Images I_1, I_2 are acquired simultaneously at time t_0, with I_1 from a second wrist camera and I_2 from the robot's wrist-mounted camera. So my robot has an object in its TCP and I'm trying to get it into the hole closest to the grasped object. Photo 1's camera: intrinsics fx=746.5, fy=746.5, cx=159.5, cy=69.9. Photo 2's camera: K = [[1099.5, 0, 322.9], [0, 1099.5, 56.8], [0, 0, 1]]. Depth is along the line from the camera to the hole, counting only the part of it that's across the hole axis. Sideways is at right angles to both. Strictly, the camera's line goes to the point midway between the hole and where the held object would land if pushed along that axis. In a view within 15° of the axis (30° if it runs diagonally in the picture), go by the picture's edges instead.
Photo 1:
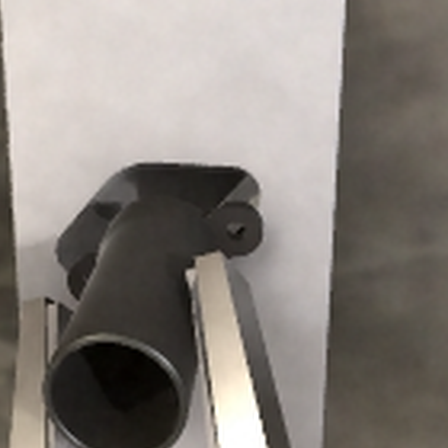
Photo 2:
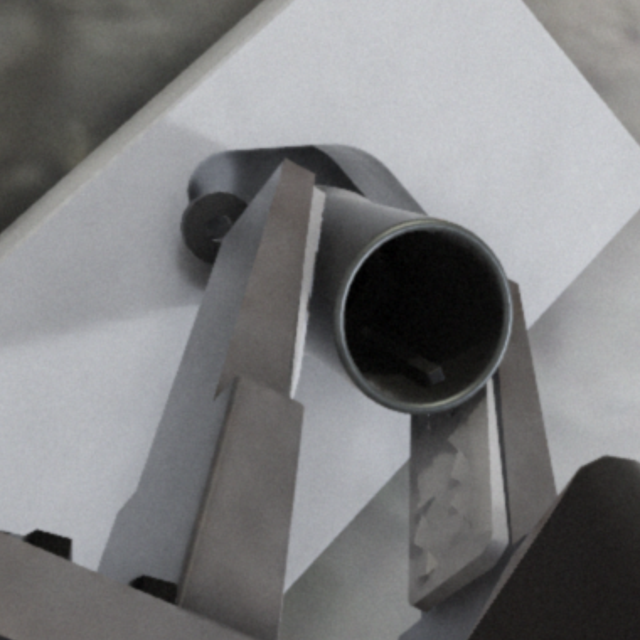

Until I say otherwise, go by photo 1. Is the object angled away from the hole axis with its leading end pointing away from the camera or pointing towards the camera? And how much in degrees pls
0 degrees
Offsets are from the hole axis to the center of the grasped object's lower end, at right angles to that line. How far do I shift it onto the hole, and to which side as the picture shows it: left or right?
3.6 mm to the left
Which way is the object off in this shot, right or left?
It's off to the right.
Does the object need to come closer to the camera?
Yes.
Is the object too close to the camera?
No.
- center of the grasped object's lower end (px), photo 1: (164, 251)
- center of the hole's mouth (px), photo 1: (154, 224)
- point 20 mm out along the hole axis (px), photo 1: (134, 276)
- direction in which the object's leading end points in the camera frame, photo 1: [0.17, -0.25, 0.95]
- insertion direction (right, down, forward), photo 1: [0.16, -0.25, 0.95]
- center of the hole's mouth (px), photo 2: (328, 230)
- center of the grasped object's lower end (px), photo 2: (312, 265)
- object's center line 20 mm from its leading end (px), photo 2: (354, 284)
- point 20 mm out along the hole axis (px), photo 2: (372, 244)
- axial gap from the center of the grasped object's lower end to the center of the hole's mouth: 0.5 mm
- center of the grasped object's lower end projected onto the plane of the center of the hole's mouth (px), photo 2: (311, 264)
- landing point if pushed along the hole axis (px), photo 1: (164, 249)
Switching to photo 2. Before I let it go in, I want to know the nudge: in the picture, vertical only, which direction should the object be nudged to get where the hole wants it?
Up
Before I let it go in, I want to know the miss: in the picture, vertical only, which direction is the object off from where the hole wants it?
Down
